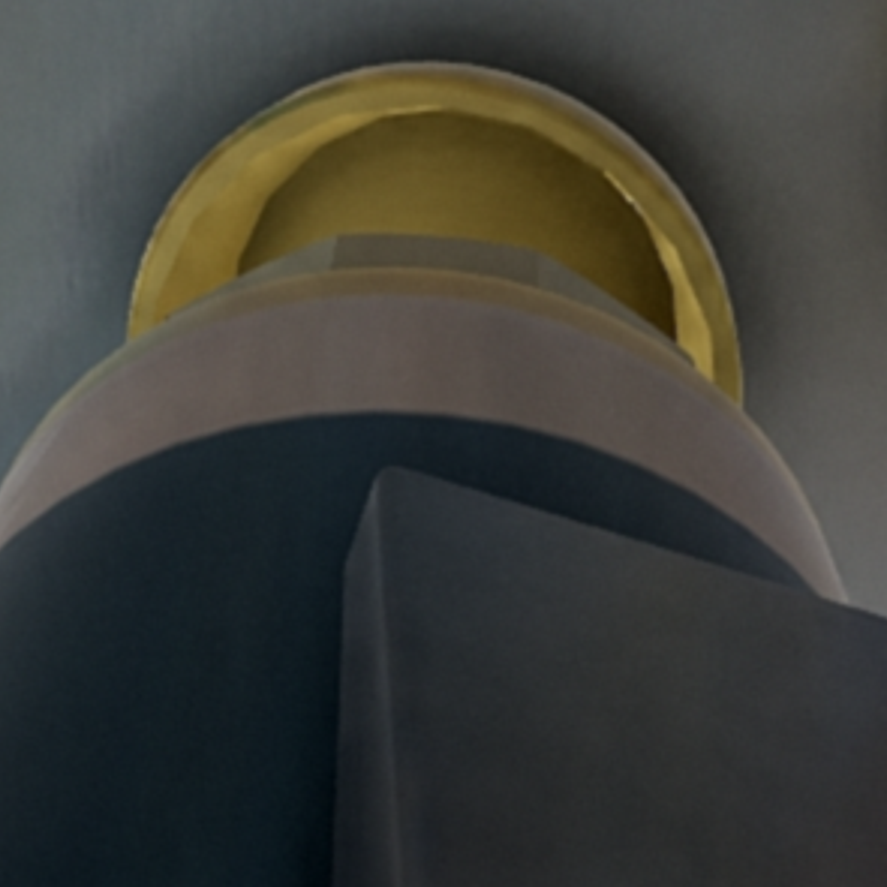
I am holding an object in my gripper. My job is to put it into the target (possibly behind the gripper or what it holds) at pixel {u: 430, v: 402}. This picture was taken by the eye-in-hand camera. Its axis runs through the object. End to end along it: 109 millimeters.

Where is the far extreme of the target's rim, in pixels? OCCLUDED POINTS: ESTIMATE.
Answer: (349, 641)

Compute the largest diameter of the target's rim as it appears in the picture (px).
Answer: 572

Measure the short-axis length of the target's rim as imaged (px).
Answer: 535

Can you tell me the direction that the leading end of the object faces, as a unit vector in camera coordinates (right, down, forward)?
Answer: [-0.04, -0.54, 0.84]

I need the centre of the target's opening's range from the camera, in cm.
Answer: 18.4 cm

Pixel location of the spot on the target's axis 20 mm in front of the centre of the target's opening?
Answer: (403, 475)

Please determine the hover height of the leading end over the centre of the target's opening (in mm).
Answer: 38

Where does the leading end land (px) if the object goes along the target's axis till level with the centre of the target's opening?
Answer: (466, 405)

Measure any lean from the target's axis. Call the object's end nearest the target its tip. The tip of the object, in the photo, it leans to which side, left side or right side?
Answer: left

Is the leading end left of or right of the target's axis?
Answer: Right

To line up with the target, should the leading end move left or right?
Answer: Left
